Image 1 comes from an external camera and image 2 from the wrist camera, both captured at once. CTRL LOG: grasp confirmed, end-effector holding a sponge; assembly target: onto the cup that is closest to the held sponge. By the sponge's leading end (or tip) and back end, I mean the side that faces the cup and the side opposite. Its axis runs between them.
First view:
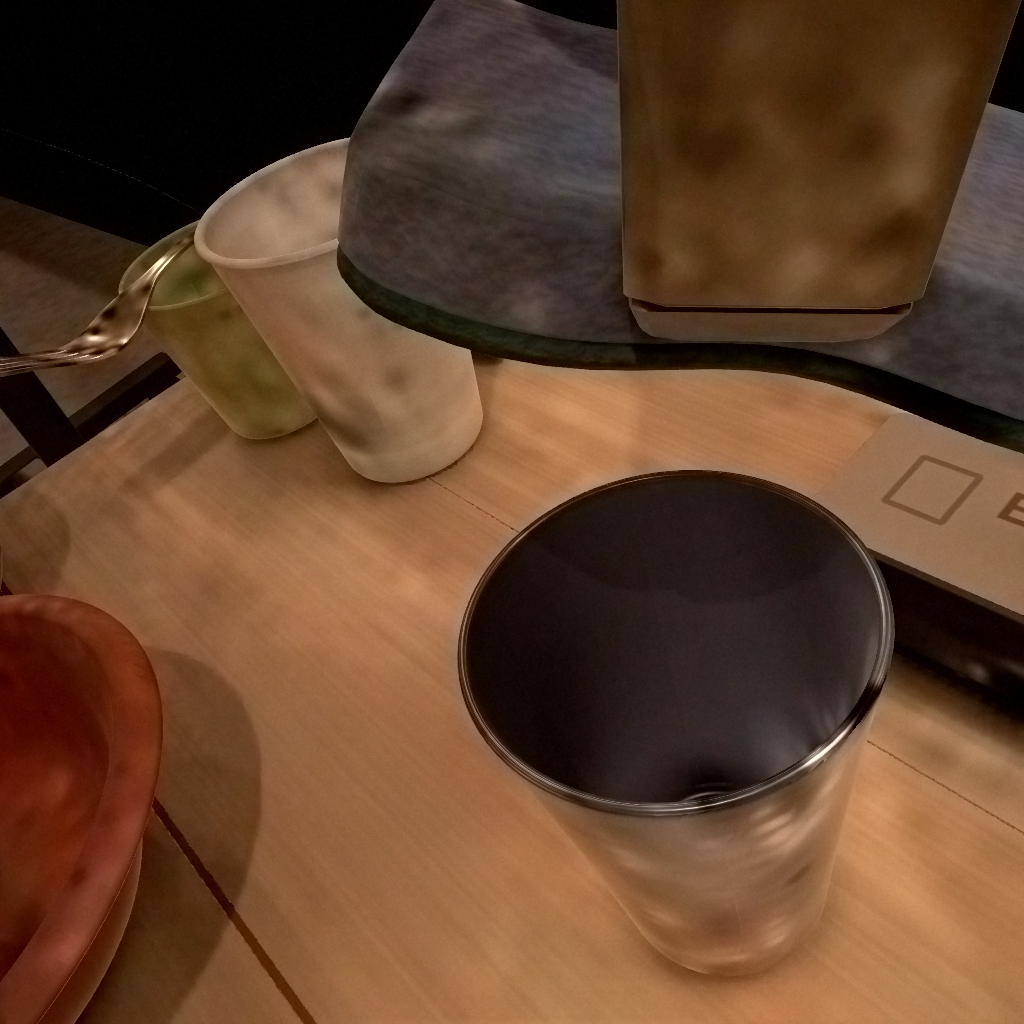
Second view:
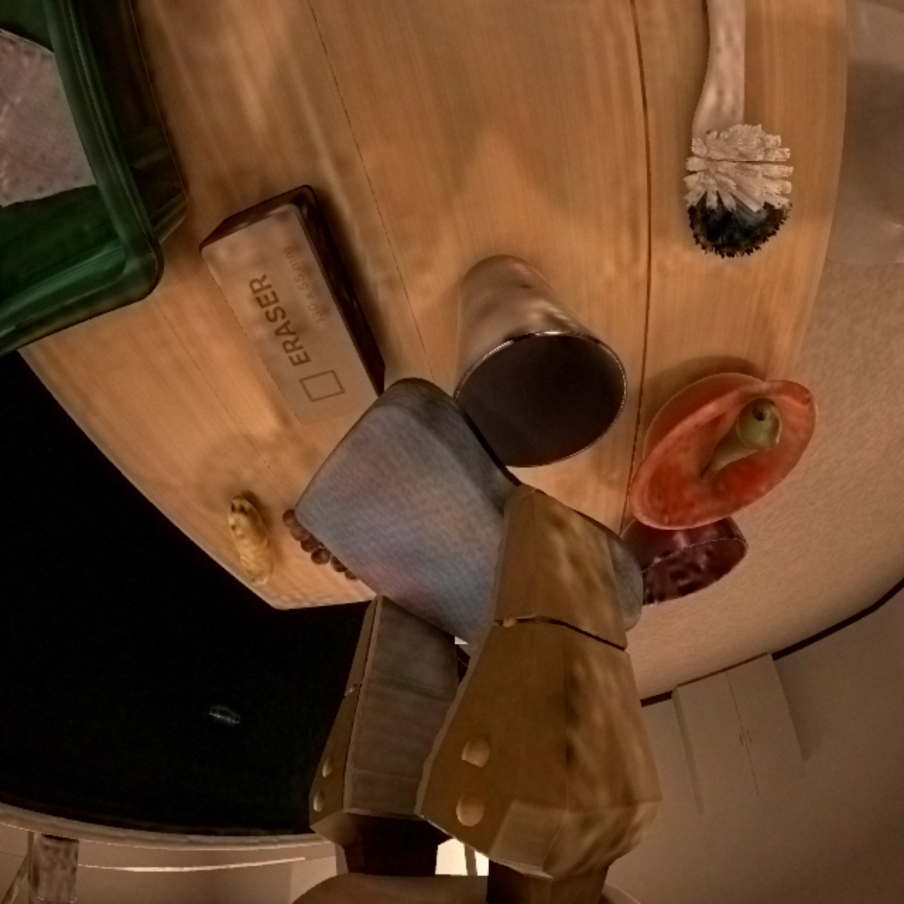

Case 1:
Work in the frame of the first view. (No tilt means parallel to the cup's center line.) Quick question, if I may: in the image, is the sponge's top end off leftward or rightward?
It is off 24° rightward.
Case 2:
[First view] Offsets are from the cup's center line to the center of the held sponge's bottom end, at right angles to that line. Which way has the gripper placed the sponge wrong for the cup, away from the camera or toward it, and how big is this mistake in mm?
Away from the camera, 27.2 mm.
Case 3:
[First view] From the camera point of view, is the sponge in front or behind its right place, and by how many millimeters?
Behind, 27.2 mm
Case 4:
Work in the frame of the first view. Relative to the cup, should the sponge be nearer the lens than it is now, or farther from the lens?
Nearer
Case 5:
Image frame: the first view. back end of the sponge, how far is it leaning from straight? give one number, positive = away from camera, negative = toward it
-2°
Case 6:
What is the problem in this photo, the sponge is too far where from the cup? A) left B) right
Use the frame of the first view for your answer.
B
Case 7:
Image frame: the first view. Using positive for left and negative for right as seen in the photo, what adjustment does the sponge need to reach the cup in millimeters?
+20.1 mm
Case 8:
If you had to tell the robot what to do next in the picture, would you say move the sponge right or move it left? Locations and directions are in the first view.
I'd say move it left.
